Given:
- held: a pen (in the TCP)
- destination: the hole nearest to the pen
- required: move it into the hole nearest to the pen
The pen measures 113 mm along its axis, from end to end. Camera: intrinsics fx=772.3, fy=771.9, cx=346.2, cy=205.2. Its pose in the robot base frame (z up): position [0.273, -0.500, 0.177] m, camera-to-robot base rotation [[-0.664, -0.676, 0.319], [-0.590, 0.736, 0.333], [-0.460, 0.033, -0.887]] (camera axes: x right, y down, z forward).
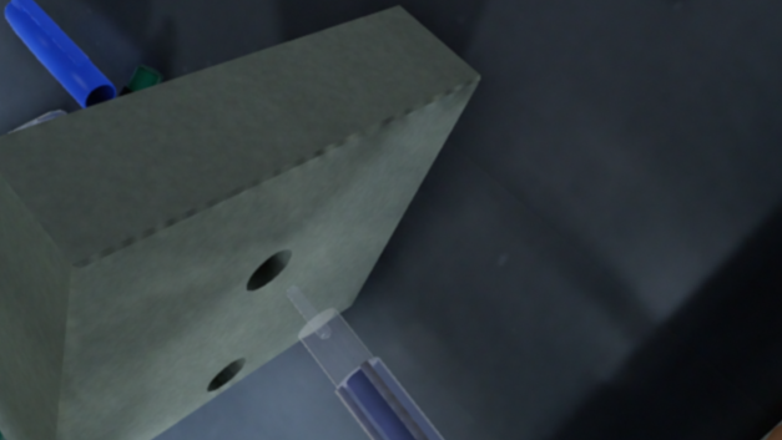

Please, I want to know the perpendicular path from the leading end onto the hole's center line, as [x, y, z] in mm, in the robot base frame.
[0.0, 3.5, -5.3]
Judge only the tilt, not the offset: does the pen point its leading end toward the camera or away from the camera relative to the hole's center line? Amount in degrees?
1 deg away
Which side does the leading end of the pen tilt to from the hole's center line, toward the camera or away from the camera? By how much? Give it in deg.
1 deg away
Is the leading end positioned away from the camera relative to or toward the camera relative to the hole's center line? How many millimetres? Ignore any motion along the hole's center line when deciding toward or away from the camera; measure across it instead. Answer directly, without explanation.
6.4 mm toward
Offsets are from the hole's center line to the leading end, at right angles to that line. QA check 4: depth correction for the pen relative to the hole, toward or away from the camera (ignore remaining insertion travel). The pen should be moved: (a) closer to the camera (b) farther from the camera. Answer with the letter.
b
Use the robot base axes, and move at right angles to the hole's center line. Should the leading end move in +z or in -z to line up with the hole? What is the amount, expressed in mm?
5.3 mm -z
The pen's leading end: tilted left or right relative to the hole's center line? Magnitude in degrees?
4 deg right
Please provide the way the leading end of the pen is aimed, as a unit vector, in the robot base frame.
[1.00, -0.05, -0.06]
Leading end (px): [289, 287]
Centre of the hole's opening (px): [269, 270]
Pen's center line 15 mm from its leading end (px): [344, 357]
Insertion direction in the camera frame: [-0.66, -0.68, 0.32]
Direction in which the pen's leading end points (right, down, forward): [-0.61, -0.71, 0.35]
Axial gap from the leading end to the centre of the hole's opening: 6.9 mm
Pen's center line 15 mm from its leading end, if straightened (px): [349, 353]
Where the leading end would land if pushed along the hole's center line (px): [263, 258]
